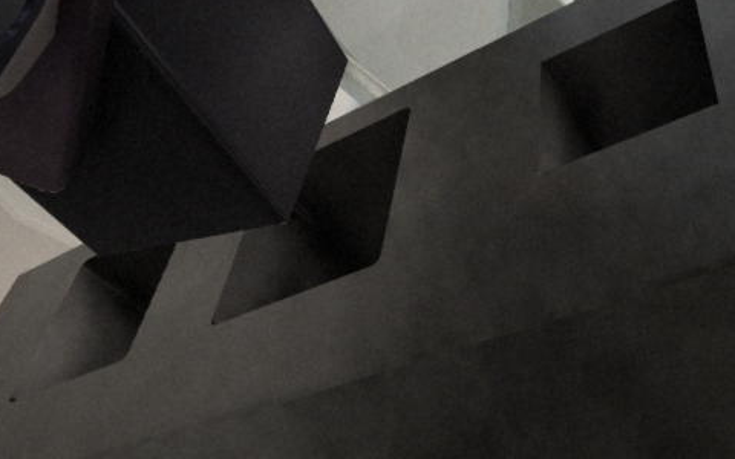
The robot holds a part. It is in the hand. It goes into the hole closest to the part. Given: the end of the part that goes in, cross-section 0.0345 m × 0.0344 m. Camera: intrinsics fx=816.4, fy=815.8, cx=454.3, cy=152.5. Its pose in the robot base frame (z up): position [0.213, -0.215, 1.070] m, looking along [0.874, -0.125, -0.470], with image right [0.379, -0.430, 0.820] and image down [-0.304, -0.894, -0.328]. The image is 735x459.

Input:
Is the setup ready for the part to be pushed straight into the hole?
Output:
No. Swing the part's tail end 7 deg toward the bottom of the picture and 8 deg away from the viewer, pivoting on its leading end. Turn it 4 deg anticlockwise, as seen from its tail end. Move the part 2 mm toward the top of the picture and 12 mm away from the viewer. Then guide it straight in.
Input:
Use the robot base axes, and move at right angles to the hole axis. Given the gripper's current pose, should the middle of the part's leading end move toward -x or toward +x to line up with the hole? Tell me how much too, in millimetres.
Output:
9 mm +x
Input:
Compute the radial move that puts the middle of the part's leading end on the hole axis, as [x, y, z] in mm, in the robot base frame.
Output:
[8.6, 4.7, -6.6]
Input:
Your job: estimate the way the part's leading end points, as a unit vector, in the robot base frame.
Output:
[0.48, -0.85, -0.19]
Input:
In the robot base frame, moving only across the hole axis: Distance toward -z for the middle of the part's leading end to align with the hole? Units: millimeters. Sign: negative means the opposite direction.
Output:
7
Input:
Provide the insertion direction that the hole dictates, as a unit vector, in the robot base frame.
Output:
[0.48, -0.88, 0.00]
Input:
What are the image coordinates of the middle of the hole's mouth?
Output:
(313, 212)
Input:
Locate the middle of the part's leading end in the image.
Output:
(230, 156)
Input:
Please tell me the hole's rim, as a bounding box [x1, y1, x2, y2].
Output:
[208, 104, 411, 327]
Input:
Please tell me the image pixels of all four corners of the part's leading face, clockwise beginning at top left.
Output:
(185, 104), (352, 60), (291, 226), (98, 261)
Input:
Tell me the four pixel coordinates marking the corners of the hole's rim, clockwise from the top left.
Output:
(265, 174), (411, 104), (379, 262), (208, 327)
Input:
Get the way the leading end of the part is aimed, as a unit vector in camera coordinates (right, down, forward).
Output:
[0.40, 0.68, 0.62]
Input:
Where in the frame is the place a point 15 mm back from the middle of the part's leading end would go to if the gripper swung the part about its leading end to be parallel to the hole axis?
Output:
(155, 89)
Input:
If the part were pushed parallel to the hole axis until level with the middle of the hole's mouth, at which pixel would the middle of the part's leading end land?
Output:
(328, 244)
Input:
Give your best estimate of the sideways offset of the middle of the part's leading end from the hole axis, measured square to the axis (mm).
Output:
12
